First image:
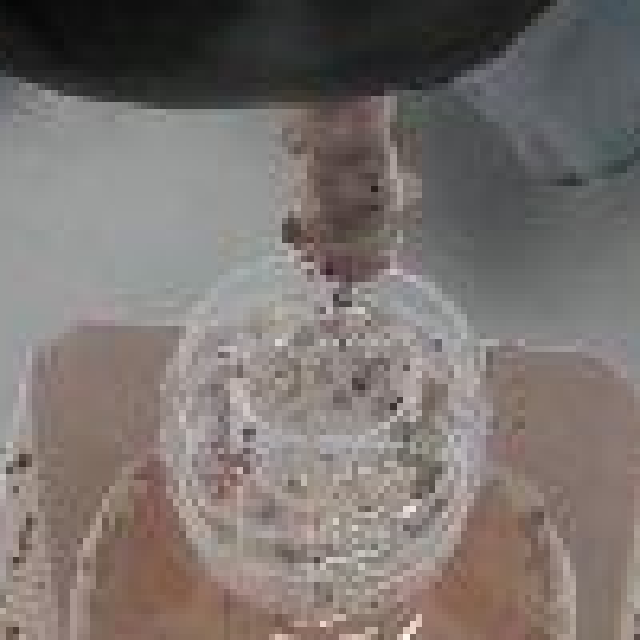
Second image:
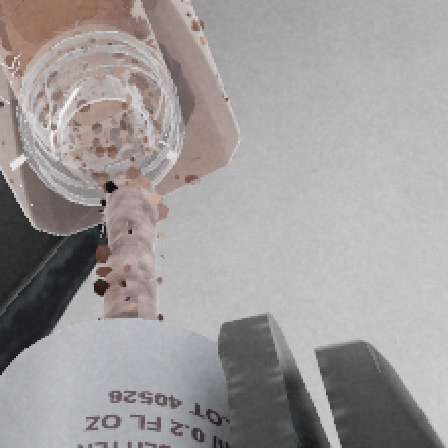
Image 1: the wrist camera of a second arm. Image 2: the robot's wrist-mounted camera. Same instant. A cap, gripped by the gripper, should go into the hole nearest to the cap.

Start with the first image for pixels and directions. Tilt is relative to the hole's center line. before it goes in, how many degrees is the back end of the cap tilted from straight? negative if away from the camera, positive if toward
+10°

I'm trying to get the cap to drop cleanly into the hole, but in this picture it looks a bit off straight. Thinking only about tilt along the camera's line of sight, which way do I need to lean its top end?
Away from the camera

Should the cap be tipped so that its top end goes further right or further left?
right

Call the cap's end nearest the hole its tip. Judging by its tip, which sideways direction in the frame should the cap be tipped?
Left

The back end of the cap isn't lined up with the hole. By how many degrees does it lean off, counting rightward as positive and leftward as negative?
-4°
